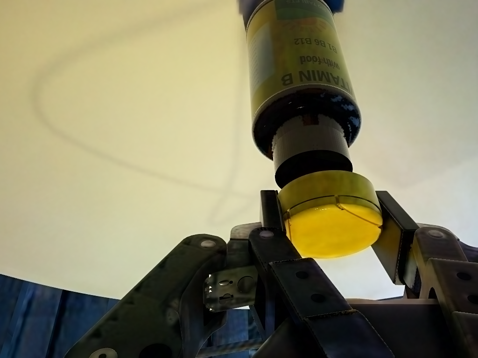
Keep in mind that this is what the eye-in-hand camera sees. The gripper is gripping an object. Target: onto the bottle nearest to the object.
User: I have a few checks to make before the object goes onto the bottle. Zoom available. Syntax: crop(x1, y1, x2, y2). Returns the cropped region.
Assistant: crop(240, 110, 420, 290)
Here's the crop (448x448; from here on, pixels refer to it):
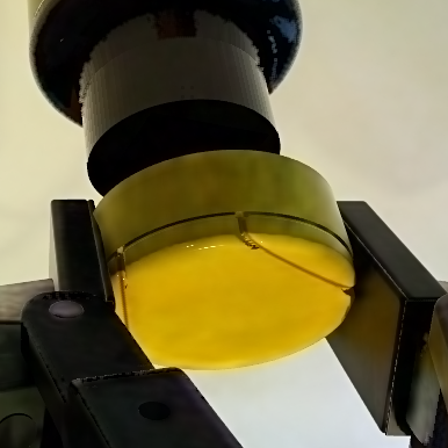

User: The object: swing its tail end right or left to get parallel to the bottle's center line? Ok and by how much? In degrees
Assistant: 0.5 degrees right

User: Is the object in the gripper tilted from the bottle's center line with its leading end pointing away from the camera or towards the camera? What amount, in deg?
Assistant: 0.5 degrees away

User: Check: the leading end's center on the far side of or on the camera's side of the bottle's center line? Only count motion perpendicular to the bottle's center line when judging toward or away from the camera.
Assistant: Far side

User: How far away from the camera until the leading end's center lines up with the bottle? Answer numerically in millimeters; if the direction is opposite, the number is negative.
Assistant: -2
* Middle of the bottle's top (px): (182,161)
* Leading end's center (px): (210,224)
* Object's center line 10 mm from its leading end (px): (219,277)
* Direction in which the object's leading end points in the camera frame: [-0.01, -0.80, 0.60]

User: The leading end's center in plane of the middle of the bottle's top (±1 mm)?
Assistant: No
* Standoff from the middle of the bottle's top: 12 mm
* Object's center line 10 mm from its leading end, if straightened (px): (219,277)
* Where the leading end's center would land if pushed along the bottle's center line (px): (199,166)
